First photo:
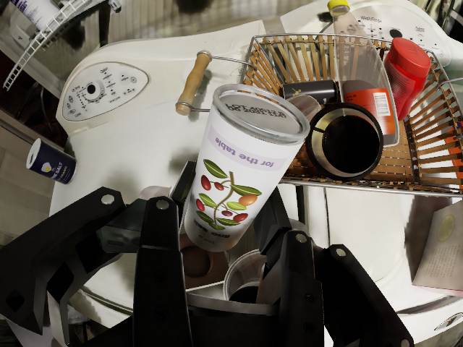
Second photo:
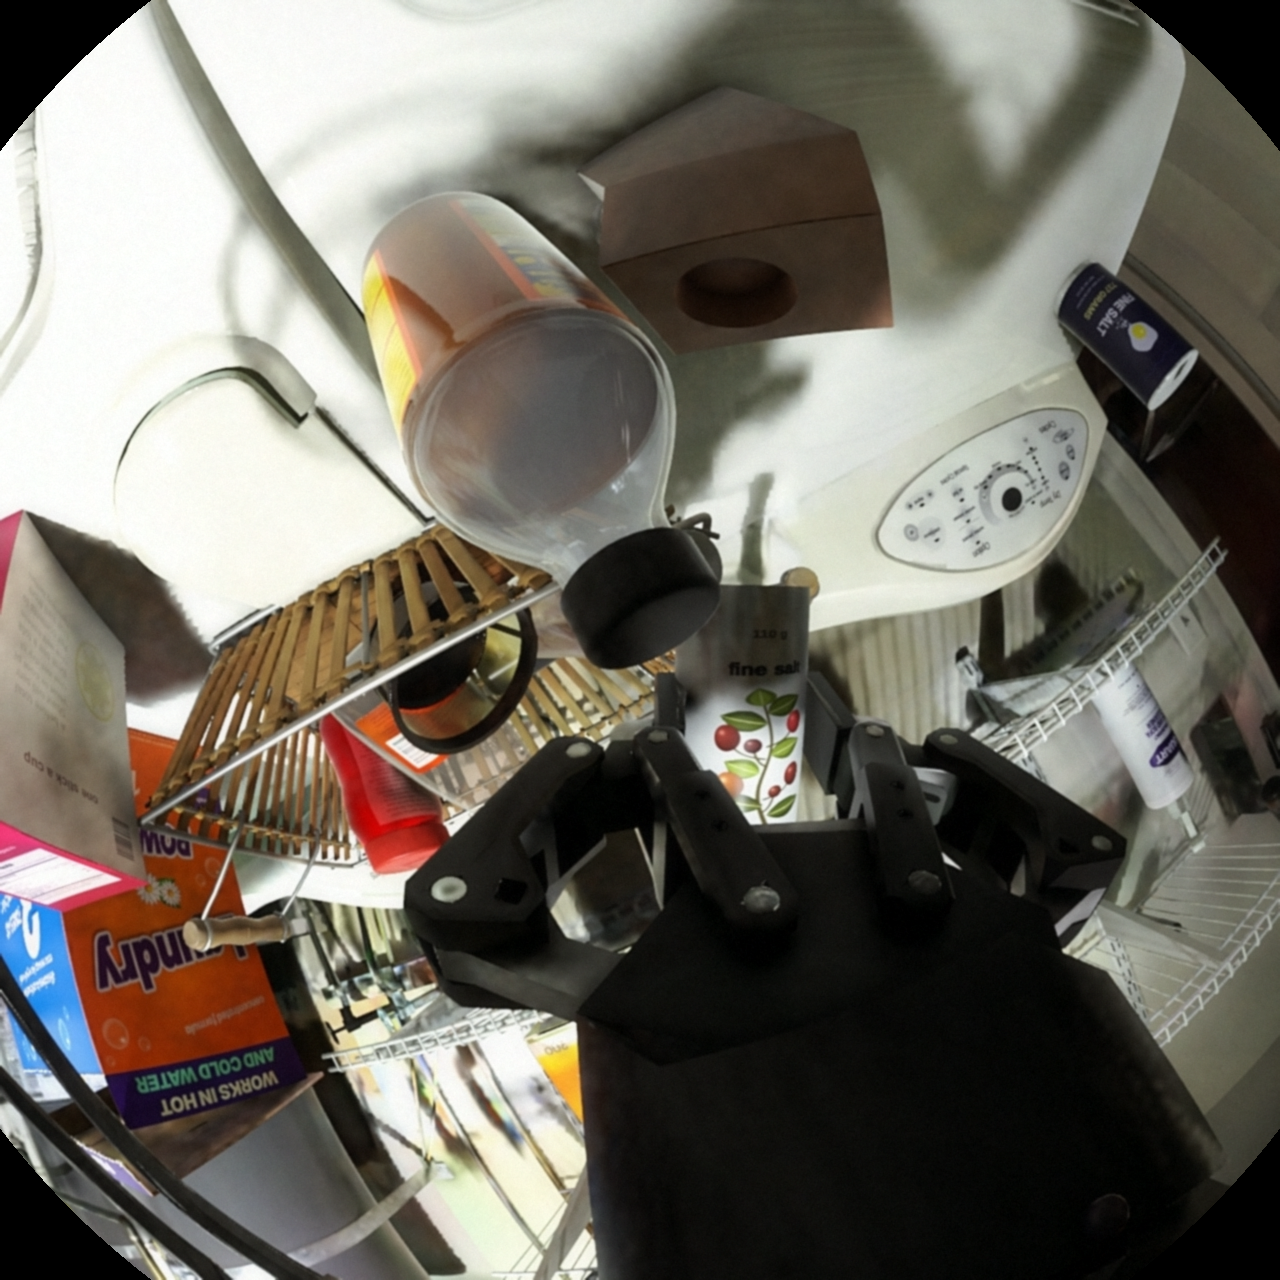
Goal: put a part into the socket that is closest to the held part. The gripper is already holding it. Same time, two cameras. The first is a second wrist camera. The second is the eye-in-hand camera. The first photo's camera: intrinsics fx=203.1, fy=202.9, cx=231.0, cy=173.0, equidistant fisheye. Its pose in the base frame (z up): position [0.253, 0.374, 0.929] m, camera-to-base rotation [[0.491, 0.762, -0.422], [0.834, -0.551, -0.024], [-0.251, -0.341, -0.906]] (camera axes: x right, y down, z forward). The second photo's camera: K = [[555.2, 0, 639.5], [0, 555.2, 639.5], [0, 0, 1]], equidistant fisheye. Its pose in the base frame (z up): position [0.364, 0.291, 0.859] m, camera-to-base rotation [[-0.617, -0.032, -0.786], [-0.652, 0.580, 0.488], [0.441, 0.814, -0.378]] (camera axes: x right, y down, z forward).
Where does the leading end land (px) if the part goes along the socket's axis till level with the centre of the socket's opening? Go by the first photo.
(195, 259)
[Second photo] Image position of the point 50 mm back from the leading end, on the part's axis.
(737, 746)
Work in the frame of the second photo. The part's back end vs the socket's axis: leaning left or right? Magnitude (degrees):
left, 1°
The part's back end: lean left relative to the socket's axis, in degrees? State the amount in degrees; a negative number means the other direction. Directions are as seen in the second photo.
1
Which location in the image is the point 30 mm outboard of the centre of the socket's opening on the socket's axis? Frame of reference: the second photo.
(740, 366)
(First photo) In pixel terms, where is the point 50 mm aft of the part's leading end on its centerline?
(235, 174)
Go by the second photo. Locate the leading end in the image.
(743, 584)
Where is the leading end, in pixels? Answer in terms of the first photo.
(213, 224)
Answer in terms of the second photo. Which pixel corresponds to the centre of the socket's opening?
(735, 295)
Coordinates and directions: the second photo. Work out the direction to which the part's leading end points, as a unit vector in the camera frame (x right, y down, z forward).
[0.01, -0.99, -0.10]
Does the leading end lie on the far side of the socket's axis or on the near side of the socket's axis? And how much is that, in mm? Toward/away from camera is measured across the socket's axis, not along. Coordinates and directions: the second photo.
far side, 0.3 mm
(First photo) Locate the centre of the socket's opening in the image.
(194, 259)
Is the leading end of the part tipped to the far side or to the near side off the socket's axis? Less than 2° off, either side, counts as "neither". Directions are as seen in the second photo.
near side
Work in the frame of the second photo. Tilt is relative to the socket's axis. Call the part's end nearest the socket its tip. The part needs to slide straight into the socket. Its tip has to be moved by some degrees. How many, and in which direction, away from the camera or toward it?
7 degrees, away from the camera.
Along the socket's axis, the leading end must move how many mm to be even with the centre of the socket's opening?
103.4 mm
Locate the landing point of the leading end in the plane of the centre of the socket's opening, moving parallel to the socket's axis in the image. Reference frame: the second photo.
(734, 296)
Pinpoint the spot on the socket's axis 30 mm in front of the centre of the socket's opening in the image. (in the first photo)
(198, 252)
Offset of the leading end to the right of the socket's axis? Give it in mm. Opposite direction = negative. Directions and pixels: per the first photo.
0.5
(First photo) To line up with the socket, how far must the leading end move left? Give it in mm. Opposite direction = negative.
0.5
